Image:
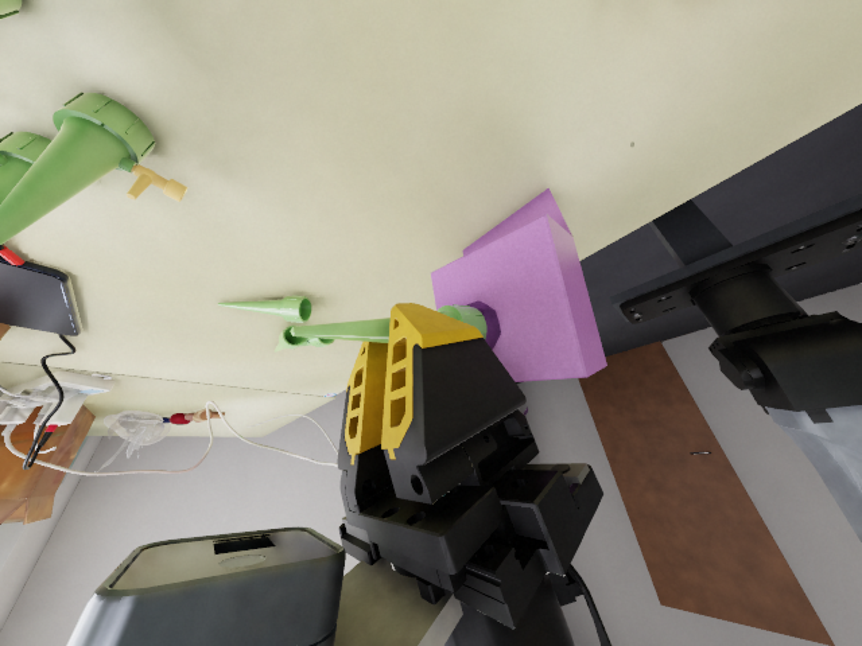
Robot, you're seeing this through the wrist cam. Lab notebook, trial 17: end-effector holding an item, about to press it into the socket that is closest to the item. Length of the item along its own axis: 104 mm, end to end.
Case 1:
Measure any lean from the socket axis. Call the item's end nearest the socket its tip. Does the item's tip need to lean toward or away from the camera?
It needs to lean away from the camera.

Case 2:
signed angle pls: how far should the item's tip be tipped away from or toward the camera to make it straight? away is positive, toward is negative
+6°

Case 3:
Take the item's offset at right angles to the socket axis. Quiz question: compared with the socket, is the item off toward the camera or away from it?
Away from it
